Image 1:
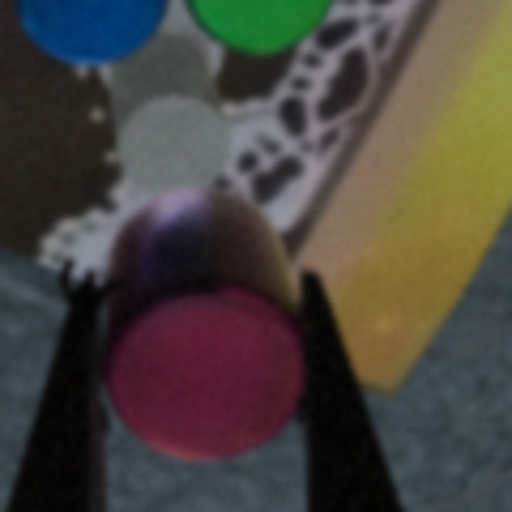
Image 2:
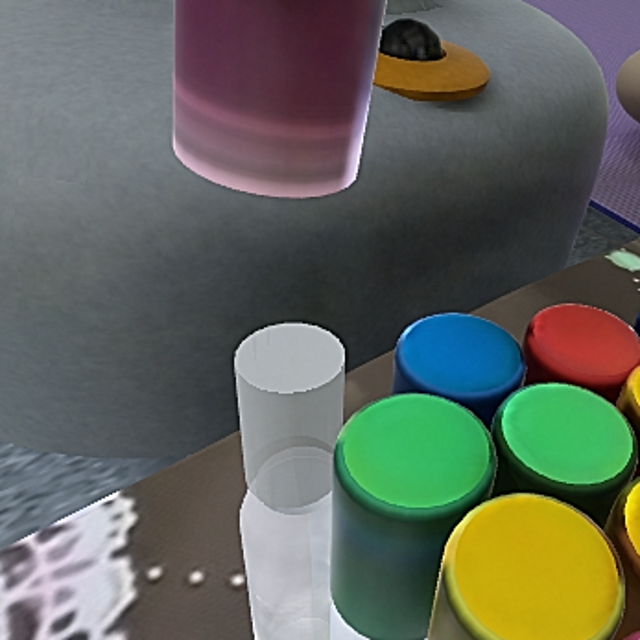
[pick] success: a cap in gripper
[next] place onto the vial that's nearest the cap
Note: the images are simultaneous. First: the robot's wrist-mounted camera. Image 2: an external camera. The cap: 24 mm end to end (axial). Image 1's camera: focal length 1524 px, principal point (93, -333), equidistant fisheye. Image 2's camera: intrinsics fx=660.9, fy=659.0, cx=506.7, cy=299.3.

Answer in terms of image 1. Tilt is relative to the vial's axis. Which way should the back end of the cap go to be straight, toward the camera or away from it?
Away from the camera, by 6°.
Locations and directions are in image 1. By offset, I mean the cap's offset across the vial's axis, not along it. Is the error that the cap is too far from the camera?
Yes
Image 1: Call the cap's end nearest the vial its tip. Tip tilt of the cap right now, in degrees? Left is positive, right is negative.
-2°
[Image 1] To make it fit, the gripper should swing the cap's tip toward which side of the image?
Left
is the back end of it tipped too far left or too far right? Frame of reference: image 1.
left
